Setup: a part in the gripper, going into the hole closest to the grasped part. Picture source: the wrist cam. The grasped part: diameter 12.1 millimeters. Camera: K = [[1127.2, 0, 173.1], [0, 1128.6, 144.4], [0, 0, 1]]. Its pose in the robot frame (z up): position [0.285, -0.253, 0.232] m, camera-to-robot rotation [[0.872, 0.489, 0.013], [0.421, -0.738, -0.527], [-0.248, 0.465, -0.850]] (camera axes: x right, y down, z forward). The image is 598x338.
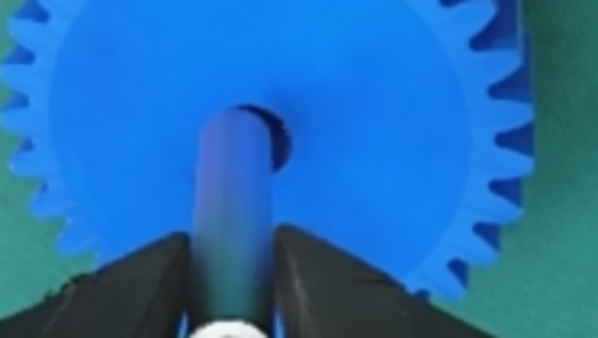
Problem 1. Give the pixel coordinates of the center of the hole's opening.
[250, 141]
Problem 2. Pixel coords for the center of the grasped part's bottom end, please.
[235, 138]
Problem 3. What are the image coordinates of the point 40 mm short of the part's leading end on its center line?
[231, 288]
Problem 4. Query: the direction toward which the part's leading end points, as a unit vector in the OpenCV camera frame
[0.06, -0.53, 0.84]
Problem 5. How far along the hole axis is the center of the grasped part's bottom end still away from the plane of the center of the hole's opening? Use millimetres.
9.3 mm
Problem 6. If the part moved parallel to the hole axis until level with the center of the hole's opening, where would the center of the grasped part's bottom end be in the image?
[246, 114]
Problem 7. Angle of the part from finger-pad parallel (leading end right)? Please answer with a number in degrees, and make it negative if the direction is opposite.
0
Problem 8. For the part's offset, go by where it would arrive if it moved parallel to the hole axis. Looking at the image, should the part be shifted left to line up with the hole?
No
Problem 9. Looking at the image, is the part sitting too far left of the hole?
Yes
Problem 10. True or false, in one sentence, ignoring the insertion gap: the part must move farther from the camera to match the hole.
True, it must move farther from the camera.
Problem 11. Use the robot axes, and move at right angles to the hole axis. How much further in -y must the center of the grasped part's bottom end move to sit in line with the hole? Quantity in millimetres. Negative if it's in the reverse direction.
4.4
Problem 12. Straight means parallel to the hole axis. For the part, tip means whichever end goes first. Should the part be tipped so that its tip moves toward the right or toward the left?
Its tip should move toward the right.
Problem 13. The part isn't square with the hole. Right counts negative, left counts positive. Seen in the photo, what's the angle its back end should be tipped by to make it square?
11°
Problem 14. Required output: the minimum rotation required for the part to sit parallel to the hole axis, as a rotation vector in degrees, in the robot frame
[2, -11, 0]
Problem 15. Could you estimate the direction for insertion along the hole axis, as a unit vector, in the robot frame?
[0.00, 0.00, -1.00]
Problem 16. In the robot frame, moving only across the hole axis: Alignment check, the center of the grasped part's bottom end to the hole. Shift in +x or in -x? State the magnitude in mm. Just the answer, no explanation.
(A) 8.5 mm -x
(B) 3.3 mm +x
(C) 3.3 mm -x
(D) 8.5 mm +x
B
